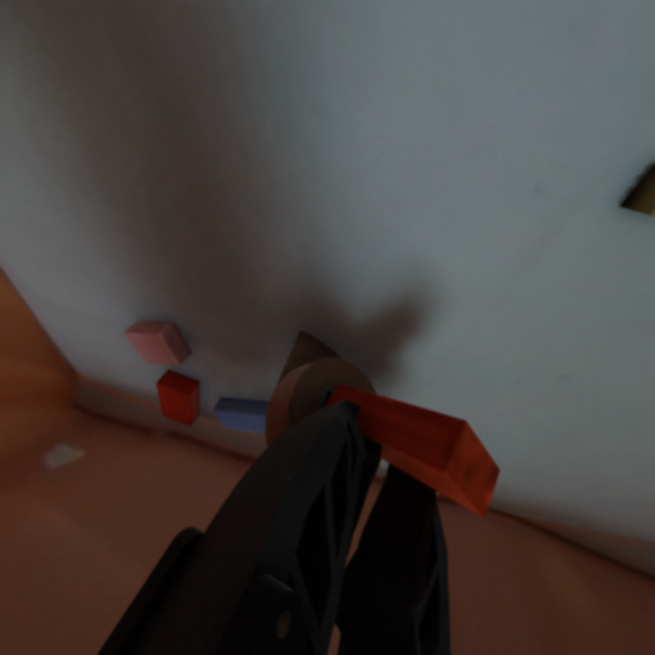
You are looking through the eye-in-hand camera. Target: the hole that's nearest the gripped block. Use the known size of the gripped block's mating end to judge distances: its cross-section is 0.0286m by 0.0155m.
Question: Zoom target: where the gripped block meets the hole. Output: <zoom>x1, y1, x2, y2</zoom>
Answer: <zoom>210, 240, 510, 540</zoom>
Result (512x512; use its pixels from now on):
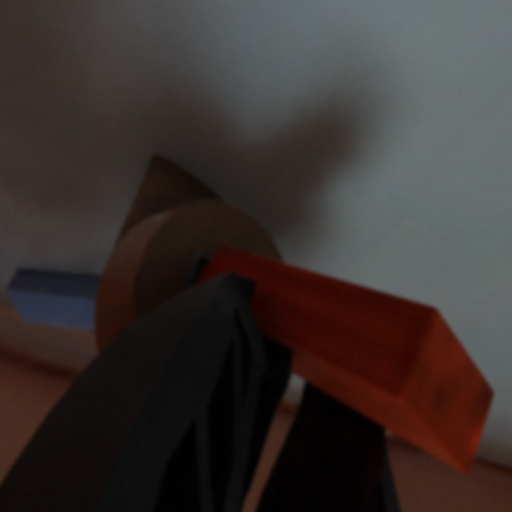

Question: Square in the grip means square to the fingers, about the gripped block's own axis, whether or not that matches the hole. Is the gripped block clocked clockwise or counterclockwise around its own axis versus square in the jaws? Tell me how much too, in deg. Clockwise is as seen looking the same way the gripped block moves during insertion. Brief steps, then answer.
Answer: Across its leading end, its midline runs from (218, 320) to (248, 273)
Square in the fingers, that would run from (217, 320) to (249, 274)
So it's rolled about 2° counterclockwise
=> 2 degrees counterclockwise

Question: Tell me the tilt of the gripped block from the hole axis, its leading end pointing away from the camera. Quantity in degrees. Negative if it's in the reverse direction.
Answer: +8

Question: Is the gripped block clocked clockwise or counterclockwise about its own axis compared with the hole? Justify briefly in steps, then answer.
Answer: Across its leading end, its midline runs from (218, 320) to (248, 273)
Matched to the hole, that would run from (220, 322) to (246, 271)
So it's rolled about 8° clockwise
=> Clockwise

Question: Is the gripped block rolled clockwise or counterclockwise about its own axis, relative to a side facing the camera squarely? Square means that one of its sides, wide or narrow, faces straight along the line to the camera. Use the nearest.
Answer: Clockwise

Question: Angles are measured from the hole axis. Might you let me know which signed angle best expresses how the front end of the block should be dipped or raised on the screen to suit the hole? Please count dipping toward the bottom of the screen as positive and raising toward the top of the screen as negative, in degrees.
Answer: +19°

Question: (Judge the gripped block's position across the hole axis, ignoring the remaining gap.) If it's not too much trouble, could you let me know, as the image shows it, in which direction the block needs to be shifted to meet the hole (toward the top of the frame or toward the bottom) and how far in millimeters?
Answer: Toward the bottom of the frame, 2.9 mm

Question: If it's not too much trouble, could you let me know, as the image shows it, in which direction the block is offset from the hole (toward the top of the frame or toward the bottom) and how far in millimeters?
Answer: Toward the top of the frame, 2.9 mm

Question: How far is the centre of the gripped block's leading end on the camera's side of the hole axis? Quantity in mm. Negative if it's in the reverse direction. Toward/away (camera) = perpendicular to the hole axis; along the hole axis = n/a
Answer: +1.1

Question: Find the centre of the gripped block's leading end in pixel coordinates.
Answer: (233, 296)

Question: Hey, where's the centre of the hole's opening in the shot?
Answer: (228, 308)

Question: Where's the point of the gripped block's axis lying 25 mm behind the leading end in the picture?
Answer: (300, 326)

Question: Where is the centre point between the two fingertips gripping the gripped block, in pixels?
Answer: (320, 310)

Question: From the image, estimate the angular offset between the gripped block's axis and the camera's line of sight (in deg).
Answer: 41

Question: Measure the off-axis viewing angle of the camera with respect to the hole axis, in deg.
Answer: 45

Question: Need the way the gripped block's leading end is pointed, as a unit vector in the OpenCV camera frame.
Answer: [-0.54, 0.02, 0.84]

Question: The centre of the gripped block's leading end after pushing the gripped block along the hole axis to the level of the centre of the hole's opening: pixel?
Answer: (224, 297)

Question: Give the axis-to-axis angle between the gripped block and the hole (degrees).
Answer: 21
